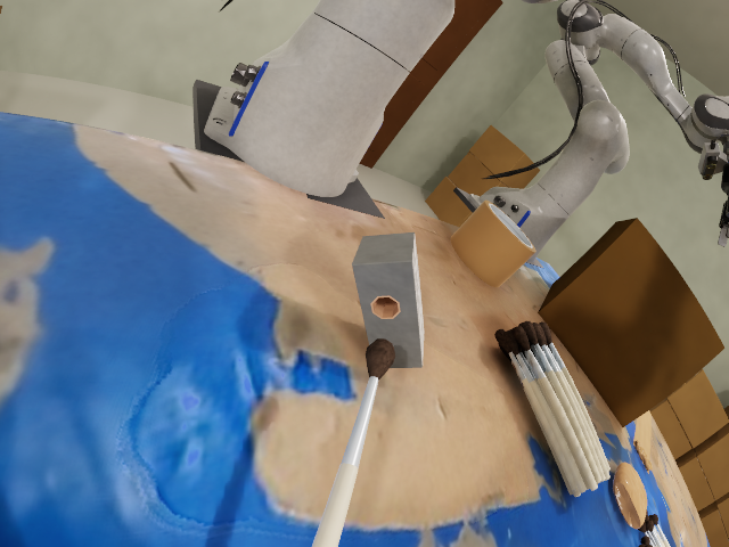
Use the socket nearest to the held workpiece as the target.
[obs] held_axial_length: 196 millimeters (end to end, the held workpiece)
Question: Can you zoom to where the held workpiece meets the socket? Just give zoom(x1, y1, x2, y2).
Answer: zoom(270, 230, 440, 400)
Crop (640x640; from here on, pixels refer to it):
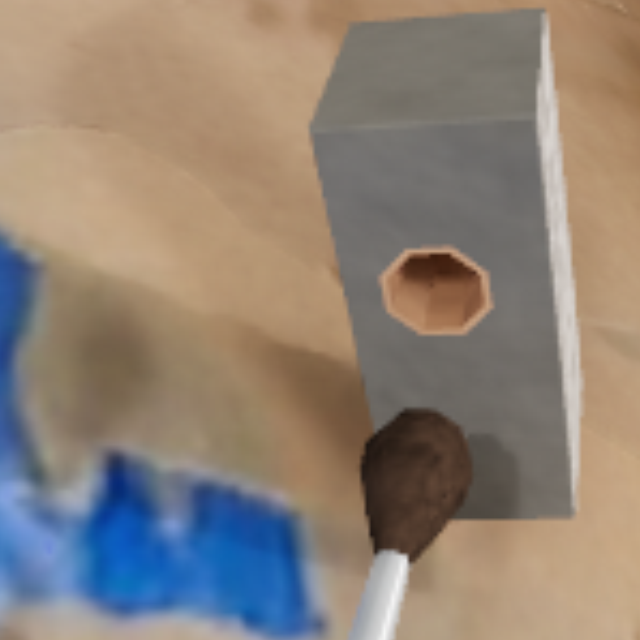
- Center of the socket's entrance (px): (436, 292)
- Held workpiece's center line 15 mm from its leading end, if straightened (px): (411, 521)
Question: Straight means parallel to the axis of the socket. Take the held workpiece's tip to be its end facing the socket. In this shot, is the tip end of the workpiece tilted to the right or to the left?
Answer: It's tilted to the right.
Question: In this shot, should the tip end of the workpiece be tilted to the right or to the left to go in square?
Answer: It should be tilted to the left.
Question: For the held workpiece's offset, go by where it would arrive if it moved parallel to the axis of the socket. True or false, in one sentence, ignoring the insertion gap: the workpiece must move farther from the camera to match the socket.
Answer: True, it must move farther from the camera.
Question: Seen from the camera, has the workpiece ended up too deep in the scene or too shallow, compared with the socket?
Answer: Too shallow
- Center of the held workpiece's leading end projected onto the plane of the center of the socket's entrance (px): (455, 272)
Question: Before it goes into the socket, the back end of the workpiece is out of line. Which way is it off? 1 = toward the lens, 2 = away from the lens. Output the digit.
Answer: 2
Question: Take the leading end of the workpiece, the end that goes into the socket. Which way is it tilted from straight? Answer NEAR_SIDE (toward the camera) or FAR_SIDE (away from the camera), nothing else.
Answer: NEAR_SIDE
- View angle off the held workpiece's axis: 48°
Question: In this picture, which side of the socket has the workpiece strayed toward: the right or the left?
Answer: It has strayed toward the right.
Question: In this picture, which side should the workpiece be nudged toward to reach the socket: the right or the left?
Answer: It should be nudged toward the left.
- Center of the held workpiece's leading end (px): (428, 426)
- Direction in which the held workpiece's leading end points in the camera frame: [0.23, -0.57, 0.79]
